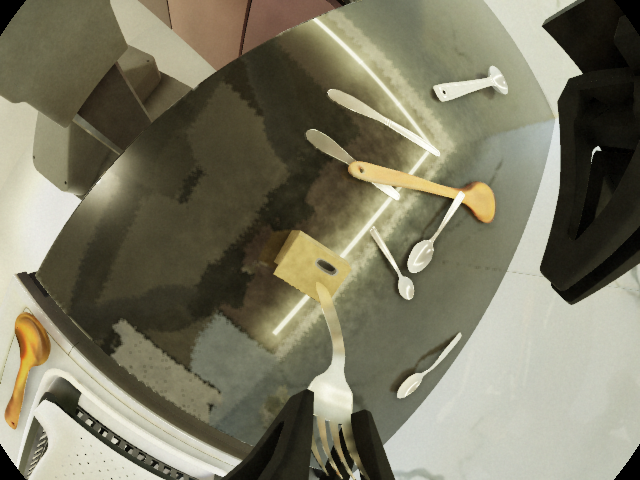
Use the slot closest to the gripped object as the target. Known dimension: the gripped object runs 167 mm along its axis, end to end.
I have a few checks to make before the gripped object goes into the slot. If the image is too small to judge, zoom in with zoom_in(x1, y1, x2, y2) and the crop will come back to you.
zoom_in(280, 240, 380, 340)
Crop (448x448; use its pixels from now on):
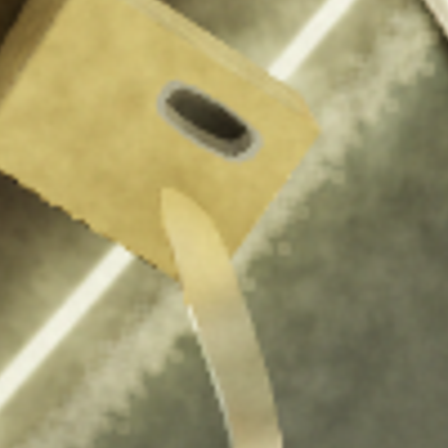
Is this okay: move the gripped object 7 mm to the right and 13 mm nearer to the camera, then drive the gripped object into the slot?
Not yet. Swing the gripped object's rear end 4° nearer to the camera, pivoting on its leading end. Then make that move, and guide it straight in.
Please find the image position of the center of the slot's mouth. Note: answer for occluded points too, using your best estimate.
[208, 123]
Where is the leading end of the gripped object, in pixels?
[181, 196]
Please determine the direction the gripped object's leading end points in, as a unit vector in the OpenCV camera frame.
[-0.06, -0.19, 0.98]
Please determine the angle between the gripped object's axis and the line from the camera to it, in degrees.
21
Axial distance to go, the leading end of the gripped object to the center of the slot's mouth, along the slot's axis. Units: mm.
Unclear from nearly end-on: probably 0 to 12 mm. A look from the side would settle it.
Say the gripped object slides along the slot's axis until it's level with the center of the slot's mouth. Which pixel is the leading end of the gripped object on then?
[181, 192]
